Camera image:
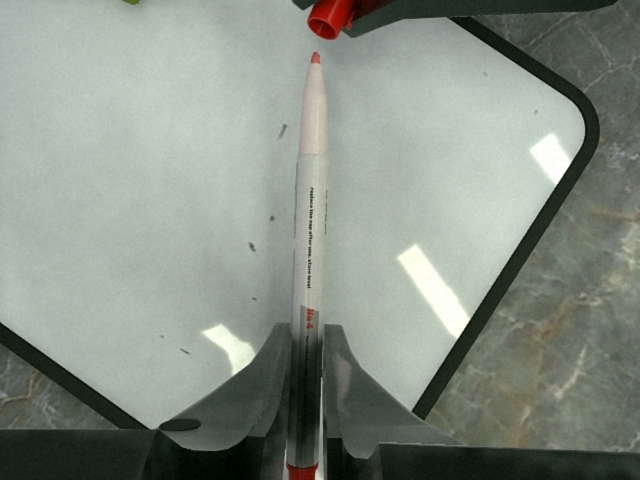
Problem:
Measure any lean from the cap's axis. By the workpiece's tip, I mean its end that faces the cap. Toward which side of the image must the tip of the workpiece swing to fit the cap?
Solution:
Right
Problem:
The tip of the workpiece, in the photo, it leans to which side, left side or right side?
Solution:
left
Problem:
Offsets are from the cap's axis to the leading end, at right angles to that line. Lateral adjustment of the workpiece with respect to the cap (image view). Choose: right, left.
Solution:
Left
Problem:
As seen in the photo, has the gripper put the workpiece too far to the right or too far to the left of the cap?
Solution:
It has put it too far to the right.
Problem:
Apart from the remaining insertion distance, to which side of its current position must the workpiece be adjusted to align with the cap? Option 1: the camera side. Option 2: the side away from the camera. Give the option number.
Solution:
1
